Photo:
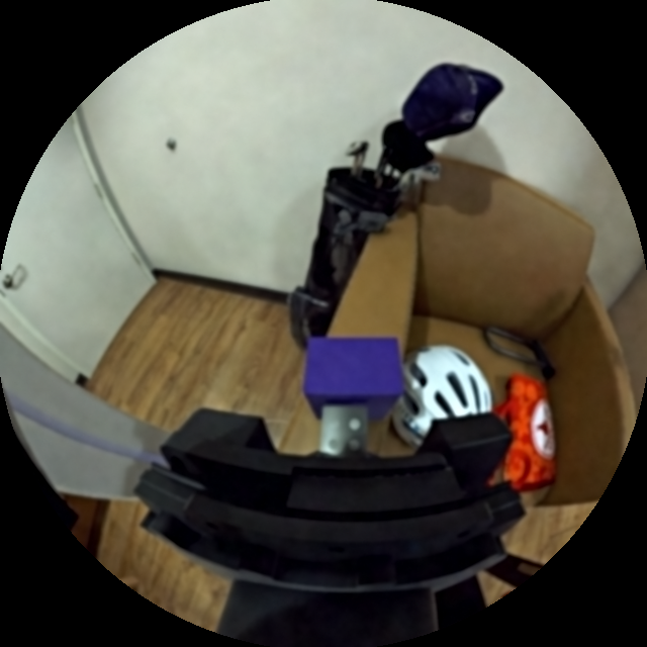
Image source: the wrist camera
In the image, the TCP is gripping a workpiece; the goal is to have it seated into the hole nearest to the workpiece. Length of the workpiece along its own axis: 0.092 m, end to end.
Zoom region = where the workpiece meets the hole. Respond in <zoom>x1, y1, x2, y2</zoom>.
<zoom>290, 350, 400, 460</zoom>
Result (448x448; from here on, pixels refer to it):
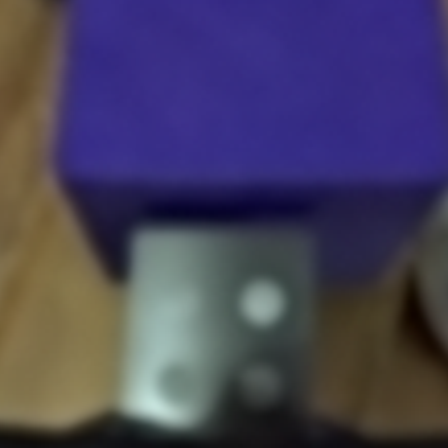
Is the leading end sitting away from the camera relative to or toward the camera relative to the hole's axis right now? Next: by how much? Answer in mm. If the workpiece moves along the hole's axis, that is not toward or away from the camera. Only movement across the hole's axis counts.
Can't tell exactly from this view: somewhere between 11 mm toward and 1 mm away. I'd look again from closer, or from another side.
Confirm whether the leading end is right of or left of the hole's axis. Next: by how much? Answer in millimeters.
Left, 1 mm
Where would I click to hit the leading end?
(223, 232)
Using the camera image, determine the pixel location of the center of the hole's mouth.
(228, 208)
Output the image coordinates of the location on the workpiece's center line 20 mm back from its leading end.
(220, 339)
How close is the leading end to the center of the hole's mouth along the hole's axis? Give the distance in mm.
6 mm
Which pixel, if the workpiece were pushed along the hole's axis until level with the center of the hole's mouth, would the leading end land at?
(224, 202)
